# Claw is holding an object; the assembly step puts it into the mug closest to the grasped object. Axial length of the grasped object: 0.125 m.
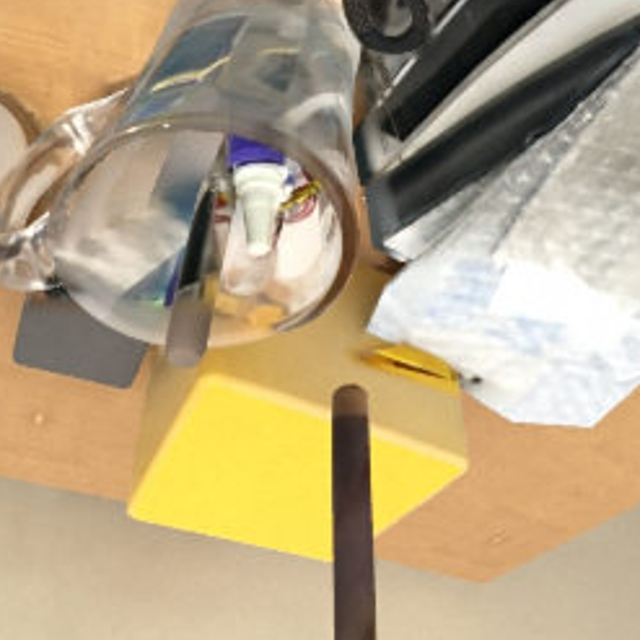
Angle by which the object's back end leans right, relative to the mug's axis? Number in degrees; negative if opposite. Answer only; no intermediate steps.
-0.3
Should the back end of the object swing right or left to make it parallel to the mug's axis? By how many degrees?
right, 0.3 degrees
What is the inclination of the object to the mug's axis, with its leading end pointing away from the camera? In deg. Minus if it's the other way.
-0.9
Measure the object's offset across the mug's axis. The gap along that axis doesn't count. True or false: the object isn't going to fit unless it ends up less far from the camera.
True
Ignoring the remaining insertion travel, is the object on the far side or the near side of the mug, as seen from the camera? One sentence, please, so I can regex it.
It is on the far side.
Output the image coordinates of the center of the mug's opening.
(199, 250)
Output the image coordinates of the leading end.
(350, 391)
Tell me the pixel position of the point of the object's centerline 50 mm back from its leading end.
(353, 604)
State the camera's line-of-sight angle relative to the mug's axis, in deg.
38.9 degrees
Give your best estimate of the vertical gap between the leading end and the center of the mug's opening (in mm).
29.3 mm
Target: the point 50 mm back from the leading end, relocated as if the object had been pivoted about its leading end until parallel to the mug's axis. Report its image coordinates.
(355, 603)
